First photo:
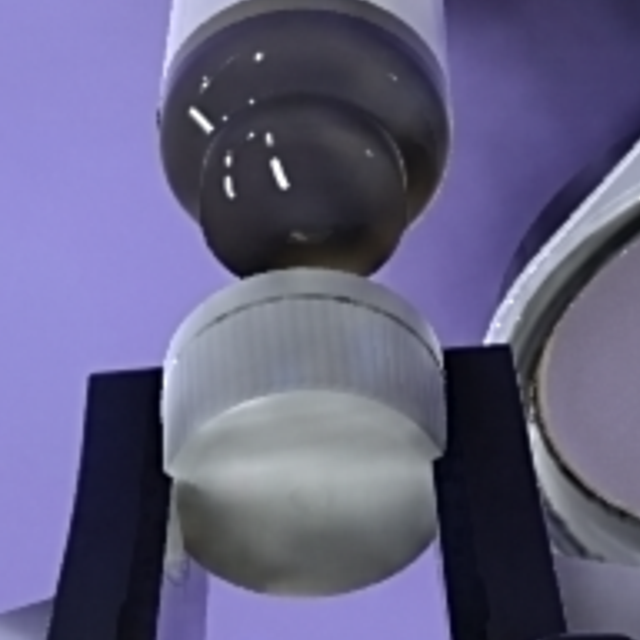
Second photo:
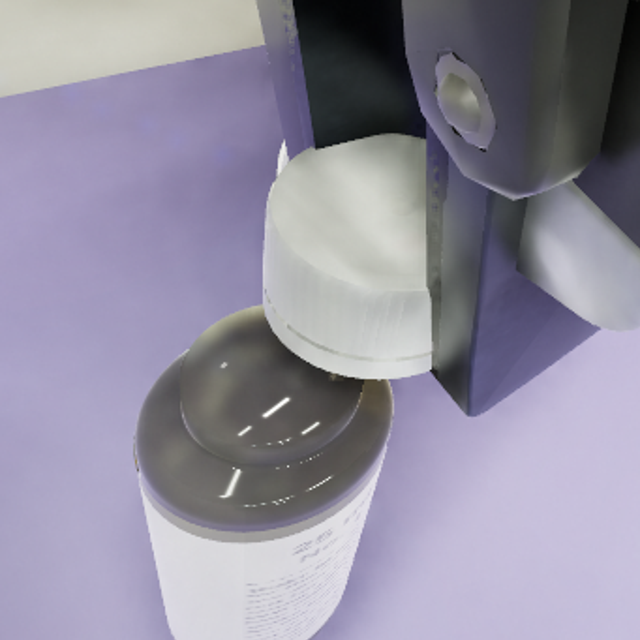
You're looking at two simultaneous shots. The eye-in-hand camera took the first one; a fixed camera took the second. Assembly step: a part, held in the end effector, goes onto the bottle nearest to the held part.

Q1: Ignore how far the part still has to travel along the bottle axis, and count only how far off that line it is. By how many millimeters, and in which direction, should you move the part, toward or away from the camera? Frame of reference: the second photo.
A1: 5.2 mm toward the camera

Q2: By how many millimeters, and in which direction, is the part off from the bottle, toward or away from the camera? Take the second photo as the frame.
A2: 5.2 mm away from the camera

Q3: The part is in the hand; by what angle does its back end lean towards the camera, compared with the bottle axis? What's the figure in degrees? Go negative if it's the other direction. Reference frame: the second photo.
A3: -2
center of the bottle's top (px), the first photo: [302, 216]
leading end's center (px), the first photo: [303, 374]
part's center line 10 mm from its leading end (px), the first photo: [306, 466]
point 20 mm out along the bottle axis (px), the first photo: [298, 392]
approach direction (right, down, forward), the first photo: [-0.01, -0.54, 0.84]
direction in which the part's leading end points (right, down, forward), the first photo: [-0.04, -0.54, 0.84]
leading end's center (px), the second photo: [384, 292]
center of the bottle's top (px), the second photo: [278, 367]
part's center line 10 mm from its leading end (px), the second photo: [396, 227]
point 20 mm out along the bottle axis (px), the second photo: [287, 239]
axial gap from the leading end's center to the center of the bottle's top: 6.9 mm
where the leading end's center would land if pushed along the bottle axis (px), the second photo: [376, 329]
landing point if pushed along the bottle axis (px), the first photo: [305, 315]

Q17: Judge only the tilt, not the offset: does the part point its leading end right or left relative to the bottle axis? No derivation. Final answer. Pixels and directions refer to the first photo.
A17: left

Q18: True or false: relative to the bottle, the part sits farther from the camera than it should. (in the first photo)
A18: True
